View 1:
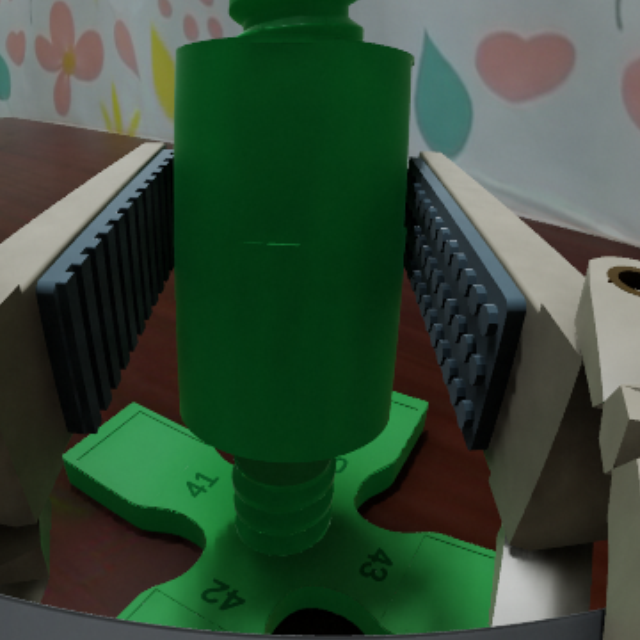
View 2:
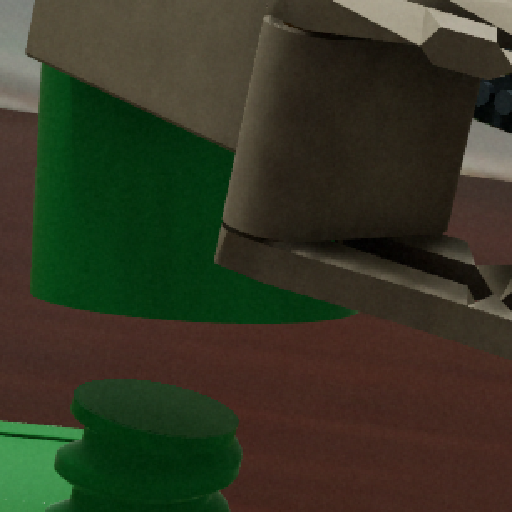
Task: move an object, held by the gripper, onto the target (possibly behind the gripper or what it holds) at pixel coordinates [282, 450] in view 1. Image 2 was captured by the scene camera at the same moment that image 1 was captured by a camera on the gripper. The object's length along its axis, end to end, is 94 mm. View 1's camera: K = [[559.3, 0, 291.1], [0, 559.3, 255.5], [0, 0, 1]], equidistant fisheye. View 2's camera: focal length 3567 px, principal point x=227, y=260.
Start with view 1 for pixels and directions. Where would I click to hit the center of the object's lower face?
x=285, y=404
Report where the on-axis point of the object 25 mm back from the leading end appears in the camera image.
x=288, y=285
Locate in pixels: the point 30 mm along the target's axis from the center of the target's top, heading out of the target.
x=283, y=337
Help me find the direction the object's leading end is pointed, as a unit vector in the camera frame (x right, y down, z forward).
[-0.03, 0.97, 0.22]
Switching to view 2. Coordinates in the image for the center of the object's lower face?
x=195, y=299
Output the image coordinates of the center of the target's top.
x=156, y=406
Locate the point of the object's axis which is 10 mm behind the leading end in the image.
x=199, y=221
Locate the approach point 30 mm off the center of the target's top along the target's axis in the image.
x=200, y=185
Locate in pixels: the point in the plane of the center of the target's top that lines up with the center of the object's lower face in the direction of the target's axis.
x=172, y=413
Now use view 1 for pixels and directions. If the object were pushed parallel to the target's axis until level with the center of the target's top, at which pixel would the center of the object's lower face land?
x=284, y=458
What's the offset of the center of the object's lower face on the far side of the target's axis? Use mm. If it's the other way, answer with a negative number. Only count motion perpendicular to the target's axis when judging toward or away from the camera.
-2.5
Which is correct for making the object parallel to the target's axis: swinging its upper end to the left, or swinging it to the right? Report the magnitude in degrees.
0.8° left
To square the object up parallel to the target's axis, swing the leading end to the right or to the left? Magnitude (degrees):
0.8° right
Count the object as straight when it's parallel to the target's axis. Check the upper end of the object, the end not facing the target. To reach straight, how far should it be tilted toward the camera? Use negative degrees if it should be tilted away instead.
11.5°
